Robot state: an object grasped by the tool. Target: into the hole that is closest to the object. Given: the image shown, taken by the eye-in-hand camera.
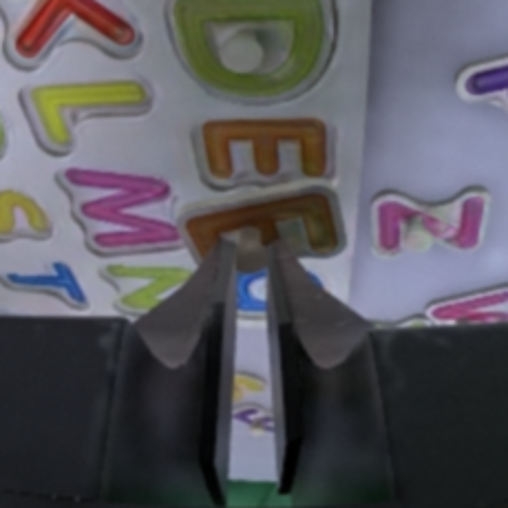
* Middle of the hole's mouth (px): (264, 155)
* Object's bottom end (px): (263, 227)
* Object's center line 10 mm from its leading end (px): (264, 255)
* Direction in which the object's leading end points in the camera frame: [0.01, -0.73, 0.69]
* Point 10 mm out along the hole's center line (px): (262, 177)
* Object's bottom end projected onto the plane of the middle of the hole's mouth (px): (270, 155)
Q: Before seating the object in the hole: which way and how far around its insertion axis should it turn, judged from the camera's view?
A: clockwise 9°
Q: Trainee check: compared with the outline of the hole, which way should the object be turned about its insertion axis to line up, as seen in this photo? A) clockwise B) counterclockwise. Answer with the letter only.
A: A
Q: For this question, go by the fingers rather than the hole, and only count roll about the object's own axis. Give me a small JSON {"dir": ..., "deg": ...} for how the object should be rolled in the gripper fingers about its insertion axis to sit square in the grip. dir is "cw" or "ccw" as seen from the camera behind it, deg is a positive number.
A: {"dir": "cw", "deg": 15}
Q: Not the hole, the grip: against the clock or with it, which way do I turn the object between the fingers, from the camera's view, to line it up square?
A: with
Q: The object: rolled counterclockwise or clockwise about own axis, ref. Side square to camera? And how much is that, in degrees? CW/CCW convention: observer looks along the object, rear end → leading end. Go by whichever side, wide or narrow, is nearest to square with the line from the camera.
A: Counterclockwise, 13°
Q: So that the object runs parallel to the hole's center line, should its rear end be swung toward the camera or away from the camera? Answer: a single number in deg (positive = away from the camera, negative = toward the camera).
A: 0
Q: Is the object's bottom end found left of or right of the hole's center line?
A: Right
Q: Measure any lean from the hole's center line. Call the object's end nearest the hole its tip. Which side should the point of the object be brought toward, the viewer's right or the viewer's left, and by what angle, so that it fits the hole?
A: The viewer's right, 6°
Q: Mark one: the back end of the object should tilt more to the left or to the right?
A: left
